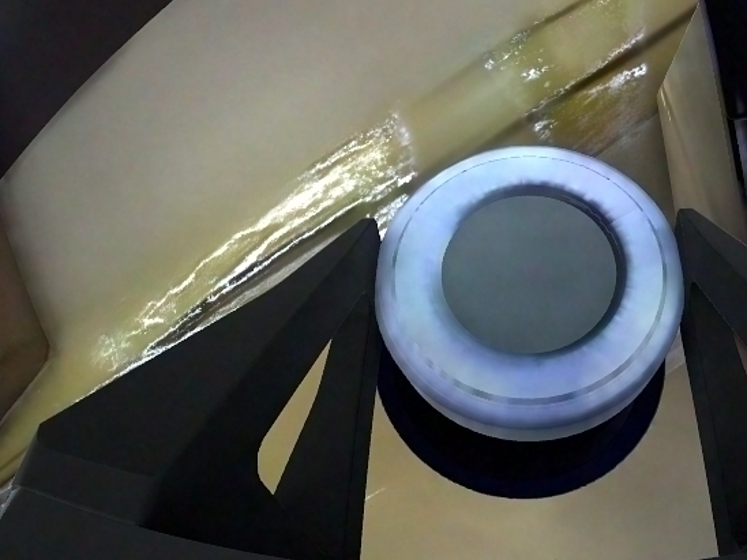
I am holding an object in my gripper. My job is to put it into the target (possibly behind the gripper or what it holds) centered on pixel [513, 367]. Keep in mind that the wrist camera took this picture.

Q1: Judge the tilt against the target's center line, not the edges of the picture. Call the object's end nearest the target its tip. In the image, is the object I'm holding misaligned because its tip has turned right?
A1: No
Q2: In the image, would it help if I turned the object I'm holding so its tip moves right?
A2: Yes
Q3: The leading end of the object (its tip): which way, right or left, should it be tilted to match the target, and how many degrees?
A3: Right, 5°
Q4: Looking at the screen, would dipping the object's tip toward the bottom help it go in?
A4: No
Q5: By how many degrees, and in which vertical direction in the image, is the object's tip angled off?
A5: 29° down
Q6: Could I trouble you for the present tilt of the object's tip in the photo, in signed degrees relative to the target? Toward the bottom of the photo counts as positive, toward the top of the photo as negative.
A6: +29°
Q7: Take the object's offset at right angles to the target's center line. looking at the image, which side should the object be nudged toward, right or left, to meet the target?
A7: left
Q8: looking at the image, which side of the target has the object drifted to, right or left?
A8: right
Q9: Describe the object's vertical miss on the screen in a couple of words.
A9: Too far up
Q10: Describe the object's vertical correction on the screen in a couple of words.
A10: Move it down
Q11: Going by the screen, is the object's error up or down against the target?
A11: The error is up on the screen.
